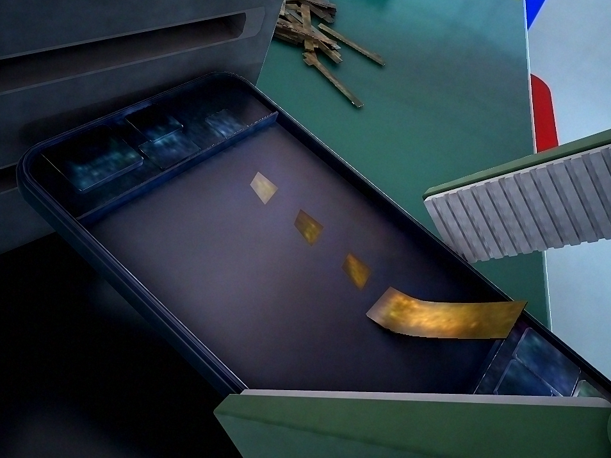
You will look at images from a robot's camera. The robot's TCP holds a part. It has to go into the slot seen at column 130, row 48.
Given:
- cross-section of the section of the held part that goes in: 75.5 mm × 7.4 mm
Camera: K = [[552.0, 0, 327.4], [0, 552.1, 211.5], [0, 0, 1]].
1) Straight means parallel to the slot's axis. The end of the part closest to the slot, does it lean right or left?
It leans left.
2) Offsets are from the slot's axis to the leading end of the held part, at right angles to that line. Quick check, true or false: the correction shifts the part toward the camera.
True
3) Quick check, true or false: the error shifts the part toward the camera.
False
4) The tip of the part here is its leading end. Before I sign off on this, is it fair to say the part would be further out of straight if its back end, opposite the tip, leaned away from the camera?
Yes
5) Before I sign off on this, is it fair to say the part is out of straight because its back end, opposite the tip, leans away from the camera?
Yes
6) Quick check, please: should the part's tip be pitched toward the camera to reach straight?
No
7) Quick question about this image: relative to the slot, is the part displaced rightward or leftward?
It's displaced leftward.
